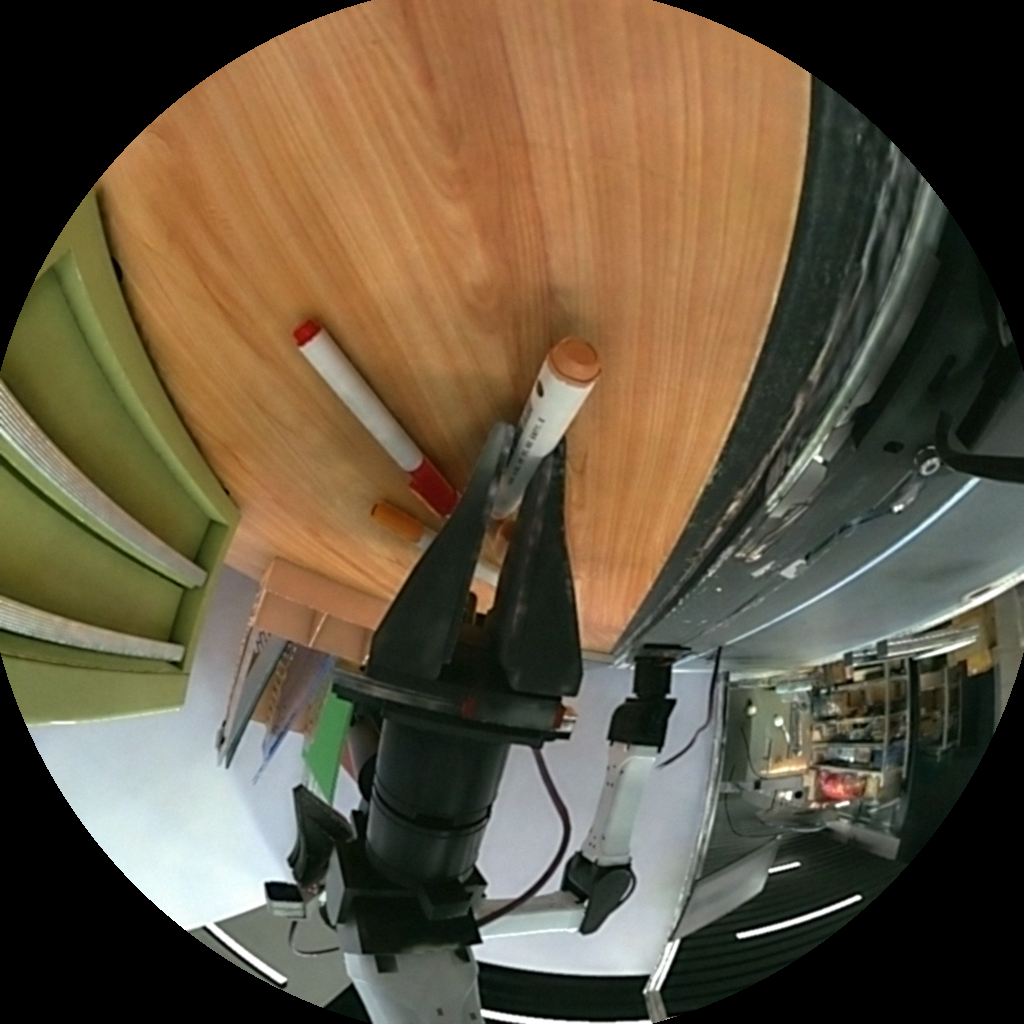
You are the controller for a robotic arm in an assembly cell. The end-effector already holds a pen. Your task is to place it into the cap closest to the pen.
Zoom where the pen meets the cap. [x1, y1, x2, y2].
[450, 470, 560, 580]
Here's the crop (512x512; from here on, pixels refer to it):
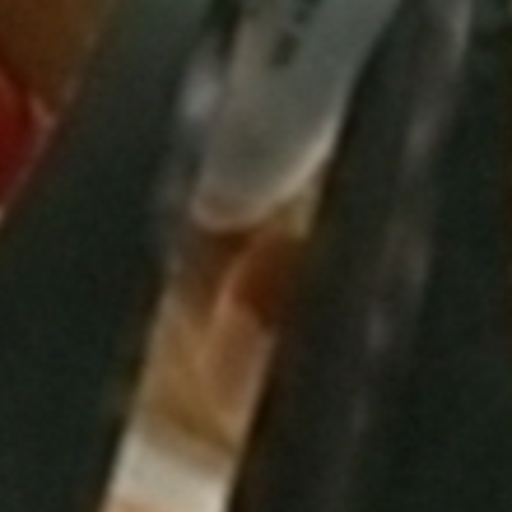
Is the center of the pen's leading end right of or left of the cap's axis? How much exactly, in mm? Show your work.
Leading end at (207, 225), cap at (284, 282)
Gap along the axis ≈ 8.3 mm
Pushed straight in, it lands at (198, 257)
Its miss has a component of 89.7 px left
Scale that way ≈ 9.1 px/mm
Offset = 89.7 / 9.1 = 9.9 mm
Final answer: Left, 9.9 mm
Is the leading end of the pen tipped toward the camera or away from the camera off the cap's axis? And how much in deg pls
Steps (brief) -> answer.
If it were straight, the pen would be seen about 26° from end-on
It's seen about 21° from end-on
Its back end leans 26 - 21 = 5° toward the camera, so its leading end points away from the camera
Final answer: Away, 5°
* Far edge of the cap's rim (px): (297, 240)
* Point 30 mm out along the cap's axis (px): (334, 156)
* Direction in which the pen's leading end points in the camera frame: [-0.20, 0.33, 0.92]
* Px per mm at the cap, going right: 9.1
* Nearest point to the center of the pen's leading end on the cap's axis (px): (296, 251)
